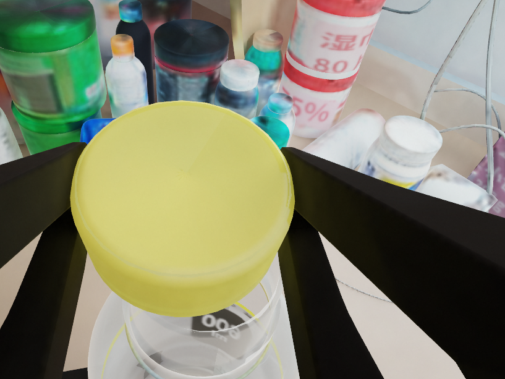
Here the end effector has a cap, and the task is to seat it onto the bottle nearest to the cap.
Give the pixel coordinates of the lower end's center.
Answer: (184, 223)
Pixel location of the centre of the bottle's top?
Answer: (206, 258)
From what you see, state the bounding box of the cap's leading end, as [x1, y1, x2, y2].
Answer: [87, 151, 277, 318]
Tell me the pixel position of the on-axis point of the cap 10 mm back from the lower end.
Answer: (185, 199)
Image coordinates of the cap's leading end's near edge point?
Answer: (177, 318)
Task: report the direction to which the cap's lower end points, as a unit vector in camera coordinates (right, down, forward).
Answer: [-0.09, 0.55, 0.83]
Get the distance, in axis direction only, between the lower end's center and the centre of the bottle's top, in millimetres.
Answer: 7.4
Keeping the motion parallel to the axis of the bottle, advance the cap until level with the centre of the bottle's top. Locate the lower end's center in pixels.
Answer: (184, 242)
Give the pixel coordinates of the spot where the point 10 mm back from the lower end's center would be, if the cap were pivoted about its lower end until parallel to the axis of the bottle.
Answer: (184, 194)
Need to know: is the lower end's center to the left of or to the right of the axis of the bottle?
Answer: Left
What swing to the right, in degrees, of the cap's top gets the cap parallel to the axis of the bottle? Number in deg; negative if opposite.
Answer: -1
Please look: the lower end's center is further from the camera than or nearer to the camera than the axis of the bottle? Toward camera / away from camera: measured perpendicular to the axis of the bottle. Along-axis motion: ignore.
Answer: Further
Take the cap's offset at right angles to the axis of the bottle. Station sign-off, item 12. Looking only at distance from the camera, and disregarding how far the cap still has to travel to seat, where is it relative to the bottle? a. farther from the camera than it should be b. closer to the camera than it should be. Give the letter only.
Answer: a
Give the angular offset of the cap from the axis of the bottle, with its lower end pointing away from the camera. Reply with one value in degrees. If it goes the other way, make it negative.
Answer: +8
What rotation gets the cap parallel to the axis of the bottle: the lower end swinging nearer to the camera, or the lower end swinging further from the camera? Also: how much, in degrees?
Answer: 8° nearer
